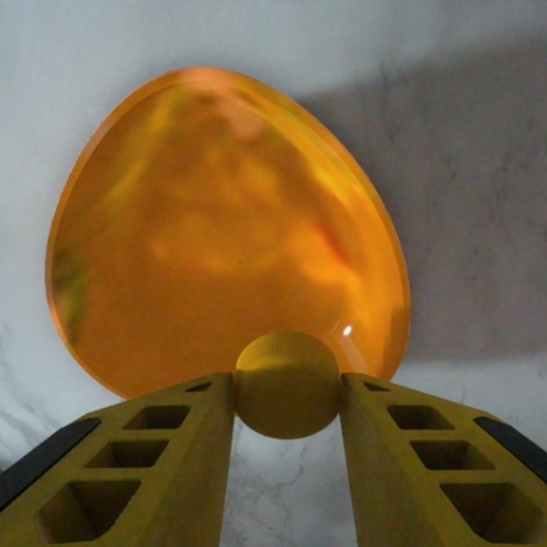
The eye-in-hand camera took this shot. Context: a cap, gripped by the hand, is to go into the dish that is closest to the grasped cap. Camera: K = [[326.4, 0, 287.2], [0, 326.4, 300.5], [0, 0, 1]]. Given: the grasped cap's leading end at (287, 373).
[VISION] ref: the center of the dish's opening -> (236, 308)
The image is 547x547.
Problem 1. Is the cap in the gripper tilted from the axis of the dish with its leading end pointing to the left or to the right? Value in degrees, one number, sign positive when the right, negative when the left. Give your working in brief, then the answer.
Leading end at (287, 373)
10 mm back along its center line: (287, 398)
If it were straight, that would be at (287, 399)
The difference has a component of 0.1 px to the right
At about 3.72 px/mm, that's 0.1 / 3.72 = 0.0 mm
Its tail end leans asin(0.0 / 10) = 0° that way
Answer: 0
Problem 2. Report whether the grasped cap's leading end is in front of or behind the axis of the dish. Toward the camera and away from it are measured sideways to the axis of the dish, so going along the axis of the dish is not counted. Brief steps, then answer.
Leading end at (287, 373), dish at (236, 308)
Gap along the axis ≈ 9.3 mm
Pushed straight in, it lands at (287, 353)
Its miss has a component of 38.9 px away from the viewer
Scale that way ≈ 2.65 px/mm
Offset = 38.9 / 2.65 = 14.7 mm
Answer: behind
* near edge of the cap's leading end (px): (294, 330)
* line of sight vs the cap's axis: 40 degrees
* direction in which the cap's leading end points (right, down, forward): [-0.01, -0.46, 0.89]
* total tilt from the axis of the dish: 3 degrees
